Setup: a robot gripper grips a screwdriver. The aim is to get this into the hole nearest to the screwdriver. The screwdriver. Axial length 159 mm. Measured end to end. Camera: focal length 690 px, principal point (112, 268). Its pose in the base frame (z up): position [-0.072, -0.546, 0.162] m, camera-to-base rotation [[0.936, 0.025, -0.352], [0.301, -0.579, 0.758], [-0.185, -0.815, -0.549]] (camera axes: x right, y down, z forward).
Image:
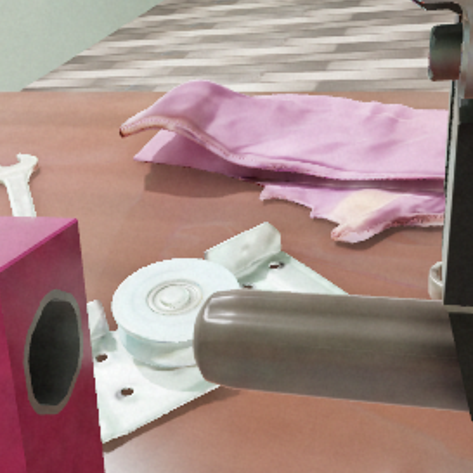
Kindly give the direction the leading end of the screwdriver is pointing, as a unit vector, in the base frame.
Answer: [-1.00, 0.05, -0.02]
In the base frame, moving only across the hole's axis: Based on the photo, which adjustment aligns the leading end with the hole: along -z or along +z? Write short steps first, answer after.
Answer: Move toward the bottom of the picture ≈ 6.1 mm, along [-0.03, -0.68, -0.73]
Move to the far side ≈ -13.7 mm, along [0.04, 0.73, -0.68]
z: 6.1 × -0.73 + -13.7 × -0.68 = 4.9 mm
So: +z
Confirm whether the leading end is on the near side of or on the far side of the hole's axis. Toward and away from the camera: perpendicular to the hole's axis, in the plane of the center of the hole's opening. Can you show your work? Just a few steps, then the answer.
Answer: Leading end at (199, 336), hole at (56, 352)
Gap along the axis ≈ 25.3 mm
Pushed straight in, it lands at (87, 325)
Its miss has a component of 28.4 px to the far side
Scale that way ≈ 2.08 px/mm
Offset = 28.4 / 2.08 = 13.7 mm
So: Far side
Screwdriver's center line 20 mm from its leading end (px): (299, 344)
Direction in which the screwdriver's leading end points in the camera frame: [-0.92, -0.04, 0.40]
